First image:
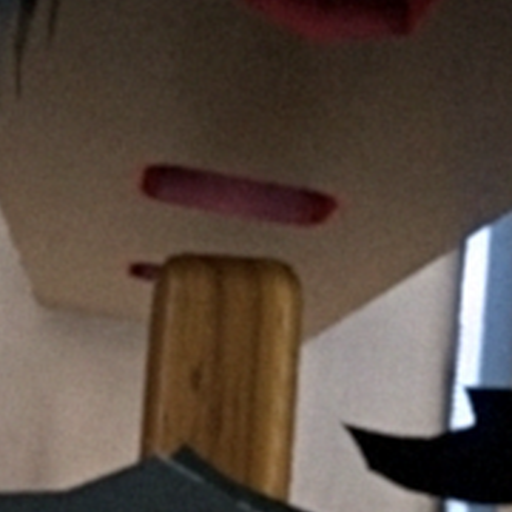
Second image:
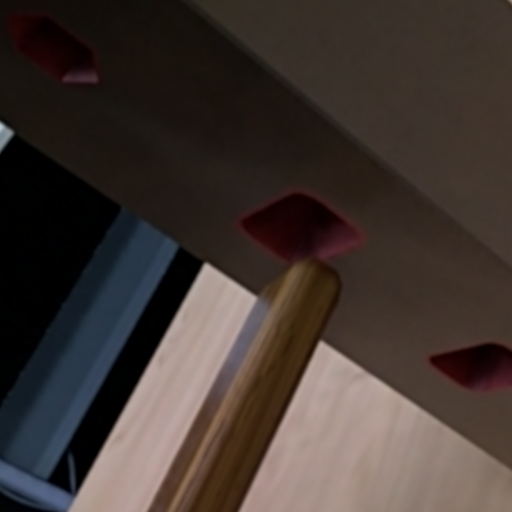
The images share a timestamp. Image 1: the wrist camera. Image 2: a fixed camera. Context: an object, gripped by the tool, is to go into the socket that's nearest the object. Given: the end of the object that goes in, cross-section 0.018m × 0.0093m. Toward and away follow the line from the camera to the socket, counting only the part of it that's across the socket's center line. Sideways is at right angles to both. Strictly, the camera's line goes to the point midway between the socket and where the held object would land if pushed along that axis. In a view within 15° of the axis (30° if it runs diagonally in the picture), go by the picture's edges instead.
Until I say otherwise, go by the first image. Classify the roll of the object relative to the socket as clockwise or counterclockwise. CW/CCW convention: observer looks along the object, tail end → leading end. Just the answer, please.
counterclockwise
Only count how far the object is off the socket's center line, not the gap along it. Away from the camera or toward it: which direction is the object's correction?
Toward the camera.
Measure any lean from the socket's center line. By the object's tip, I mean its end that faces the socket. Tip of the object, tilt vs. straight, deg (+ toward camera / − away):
-2°
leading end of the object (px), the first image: (230, 257)
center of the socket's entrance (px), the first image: (236, 197)
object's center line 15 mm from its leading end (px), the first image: (221, 379)
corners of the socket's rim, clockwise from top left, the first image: (143, 158), (347, 196), (316, 230), (138, 198)
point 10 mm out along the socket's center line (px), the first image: (225, 278)
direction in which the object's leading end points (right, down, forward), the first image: [0.07, -0.95, 0.30]
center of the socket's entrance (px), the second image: (299, 231)
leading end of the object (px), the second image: (309, 274)
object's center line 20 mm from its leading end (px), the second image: (261, 370)
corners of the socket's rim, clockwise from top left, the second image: (233, 223), (302, 187), (369, 239), (296, 269)
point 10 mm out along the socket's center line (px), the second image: (275, 278)
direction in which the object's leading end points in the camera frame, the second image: [0.28, -0.78, 0.56]
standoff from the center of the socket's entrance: 6.1 mm
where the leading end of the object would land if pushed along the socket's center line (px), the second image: (323, 246)
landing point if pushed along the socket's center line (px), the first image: (236, 210)
